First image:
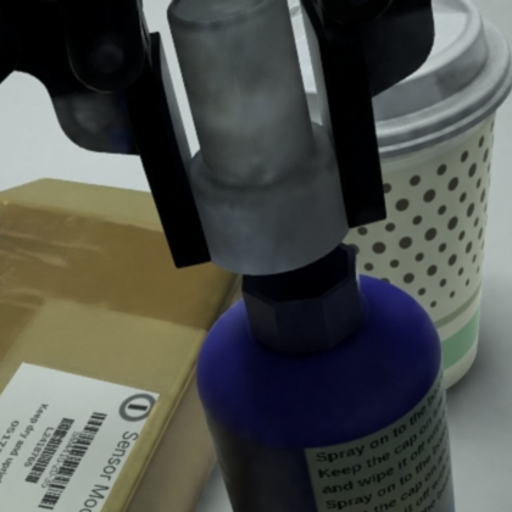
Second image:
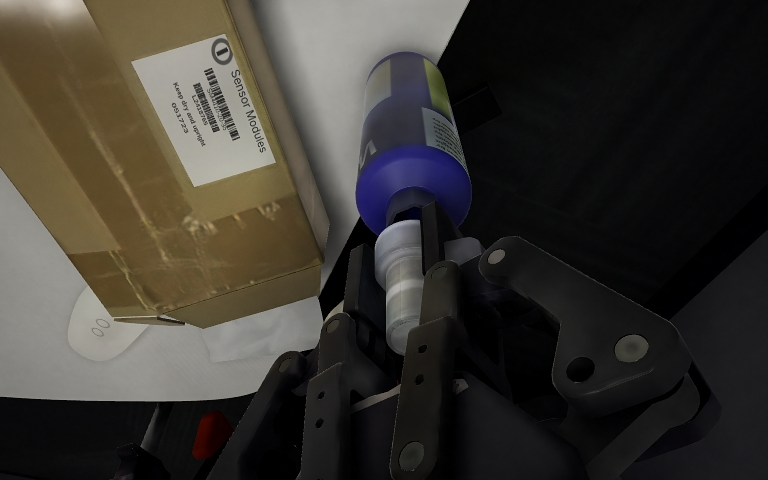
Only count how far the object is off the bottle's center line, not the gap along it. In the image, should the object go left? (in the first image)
No
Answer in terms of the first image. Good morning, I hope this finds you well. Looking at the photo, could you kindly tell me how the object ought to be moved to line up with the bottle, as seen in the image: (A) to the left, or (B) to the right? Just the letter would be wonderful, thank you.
B
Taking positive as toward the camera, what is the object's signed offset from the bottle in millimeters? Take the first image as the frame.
+1.0 mm
